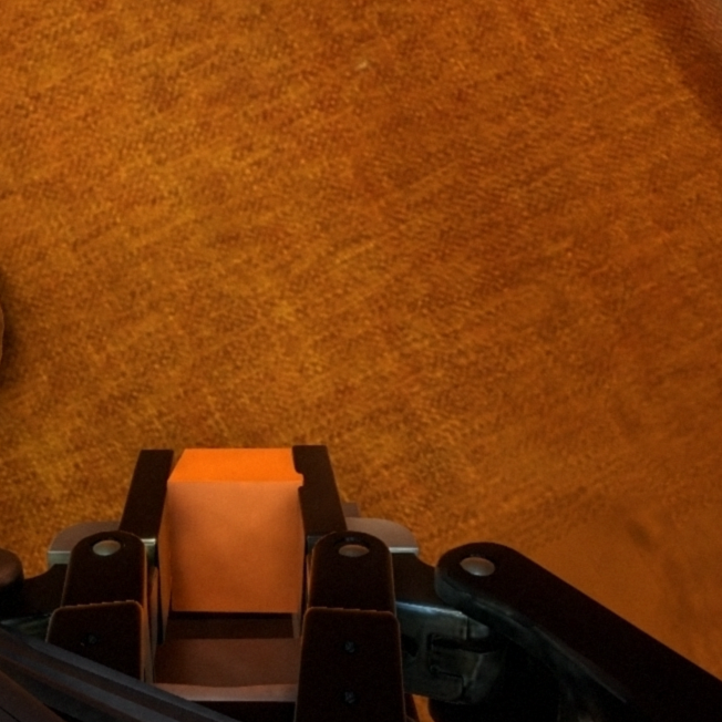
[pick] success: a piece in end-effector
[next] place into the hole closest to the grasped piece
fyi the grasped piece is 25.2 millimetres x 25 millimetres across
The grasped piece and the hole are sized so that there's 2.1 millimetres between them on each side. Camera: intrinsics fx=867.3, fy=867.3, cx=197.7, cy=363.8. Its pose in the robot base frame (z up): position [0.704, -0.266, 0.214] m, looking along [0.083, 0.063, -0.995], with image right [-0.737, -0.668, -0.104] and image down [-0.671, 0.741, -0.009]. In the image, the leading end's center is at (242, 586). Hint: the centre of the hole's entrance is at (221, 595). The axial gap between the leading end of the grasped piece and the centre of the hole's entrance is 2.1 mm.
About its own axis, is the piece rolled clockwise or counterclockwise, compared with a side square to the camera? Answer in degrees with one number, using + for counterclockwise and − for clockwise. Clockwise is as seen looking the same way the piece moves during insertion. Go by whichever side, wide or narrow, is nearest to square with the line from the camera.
-4
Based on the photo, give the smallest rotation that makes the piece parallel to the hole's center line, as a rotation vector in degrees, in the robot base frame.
[-6, -6, 0]
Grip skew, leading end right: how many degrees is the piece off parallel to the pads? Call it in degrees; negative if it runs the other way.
+1
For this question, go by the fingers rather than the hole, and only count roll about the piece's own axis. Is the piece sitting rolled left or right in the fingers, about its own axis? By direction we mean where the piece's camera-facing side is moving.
Left
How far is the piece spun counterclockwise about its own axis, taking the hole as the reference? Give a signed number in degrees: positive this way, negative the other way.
-3
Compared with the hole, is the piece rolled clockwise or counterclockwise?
Clockwise
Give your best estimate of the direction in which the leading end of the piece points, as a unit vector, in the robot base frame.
[-0.68, 0.72, -0.15]
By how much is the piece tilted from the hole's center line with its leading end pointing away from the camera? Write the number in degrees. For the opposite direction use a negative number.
-9
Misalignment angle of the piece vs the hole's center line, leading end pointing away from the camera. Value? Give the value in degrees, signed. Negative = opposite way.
-9
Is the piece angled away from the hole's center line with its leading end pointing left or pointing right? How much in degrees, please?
0°
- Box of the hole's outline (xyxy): [141, 557, 299, 639]
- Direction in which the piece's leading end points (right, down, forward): [0.04, 0.99, 0.14]
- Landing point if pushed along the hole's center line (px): (243, 595)
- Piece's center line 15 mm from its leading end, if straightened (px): (240, 518)
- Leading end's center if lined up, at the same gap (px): (221, 586)
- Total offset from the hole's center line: 4.3 mm
